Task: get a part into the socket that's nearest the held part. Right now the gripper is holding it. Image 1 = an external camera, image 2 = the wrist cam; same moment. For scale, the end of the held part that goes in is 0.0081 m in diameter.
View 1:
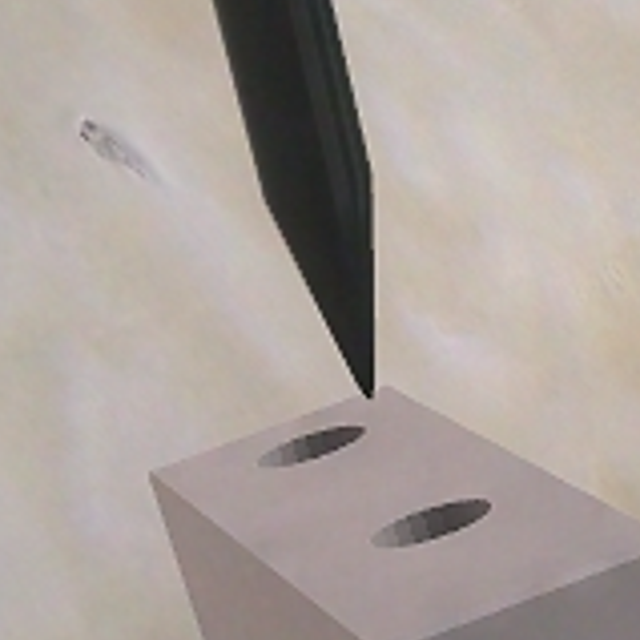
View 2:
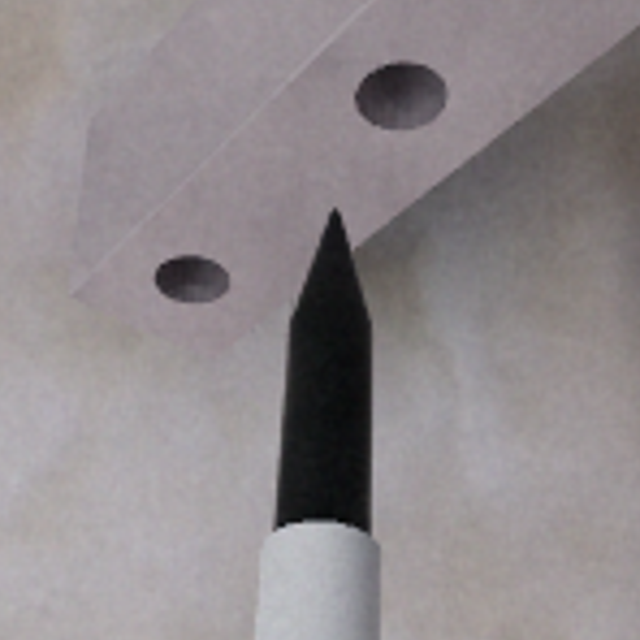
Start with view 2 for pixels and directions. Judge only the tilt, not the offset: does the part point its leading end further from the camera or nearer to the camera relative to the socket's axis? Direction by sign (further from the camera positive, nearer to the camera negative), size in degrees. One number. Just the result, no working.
4

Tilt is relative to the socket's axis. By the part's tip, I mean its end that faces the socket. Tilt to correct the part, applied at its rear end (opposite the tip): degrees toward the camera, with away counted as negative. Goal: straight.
-4°

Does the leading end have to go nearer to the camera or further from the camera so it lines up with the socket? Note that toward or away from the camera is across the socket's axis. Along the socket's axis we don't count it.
nearer

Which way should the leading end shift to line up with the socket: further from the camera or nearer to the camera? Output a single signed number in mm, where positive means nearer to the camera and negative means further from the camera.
7

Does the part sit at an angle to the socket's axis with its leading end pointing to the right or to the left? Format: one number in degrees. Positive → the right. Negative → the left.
1
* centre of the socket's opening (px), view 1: (430, 523)
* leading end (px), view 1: (370, 400)
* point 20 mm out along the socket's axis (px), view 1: (344, 256)
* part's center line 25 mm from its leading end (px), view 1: (287, 65)
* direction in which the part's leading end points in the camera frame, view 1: [0.22, 0.94, 0.24]
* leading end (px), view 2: (335, 208)
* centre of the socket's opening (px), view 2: (401, 97)
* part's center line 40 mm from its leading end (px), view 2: (321, 553)
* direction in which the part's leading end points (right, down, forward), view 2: [0.06, -0.85, 0.53]
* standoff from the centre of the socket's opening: 8 mm
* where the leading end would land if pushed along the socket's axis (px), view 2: (336, 149)
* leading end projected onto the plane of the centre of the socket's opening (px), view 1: (402, 500)
